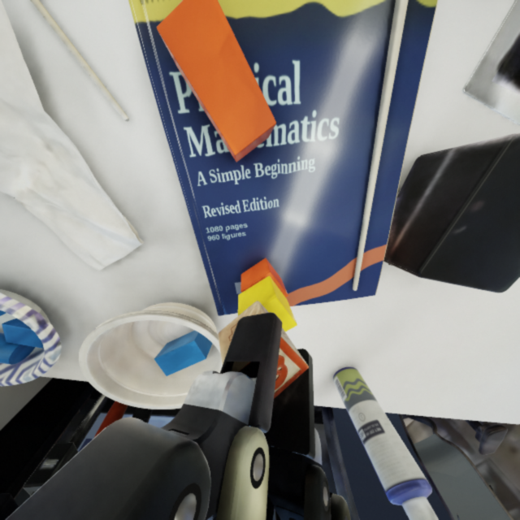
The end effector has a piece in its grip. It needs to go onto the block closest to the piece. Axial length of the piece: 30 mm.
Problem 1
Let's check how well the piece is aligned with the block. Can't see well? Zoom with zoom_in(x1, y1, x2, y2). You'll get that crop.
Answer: zoom_in(170, 240, 360, 430)
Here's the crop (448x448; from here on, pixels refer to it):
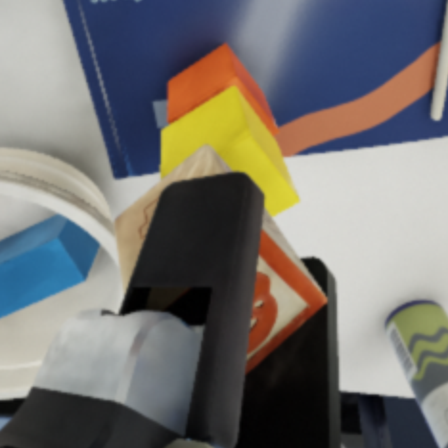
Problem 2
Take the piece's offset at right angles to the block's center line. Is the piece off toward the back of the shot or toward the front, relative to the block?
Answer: Toward the front
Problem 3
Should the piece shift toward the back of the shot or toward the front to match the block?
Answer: Toward the back
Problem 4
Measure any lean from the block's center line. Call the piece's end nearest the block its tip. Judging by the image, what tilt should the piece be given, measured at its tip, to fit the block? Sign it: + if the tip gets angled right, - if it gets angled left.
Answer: 14°
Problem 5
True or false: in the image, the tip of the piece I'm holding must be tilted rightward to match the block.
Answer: True
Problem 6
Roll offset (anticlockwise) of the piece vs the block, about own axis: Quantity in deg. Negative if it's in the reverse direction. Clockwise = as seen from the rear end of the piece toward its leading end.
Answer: 1
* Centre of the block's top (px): (232, 197)
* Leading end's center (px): (193, 213)
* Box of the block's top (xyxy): [158, 136, 302, 250]
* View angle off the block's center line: 45 deg
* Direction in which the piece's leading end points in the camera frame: [-0.32, -0.29, 0.90]
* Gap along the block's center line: 9.2 mm
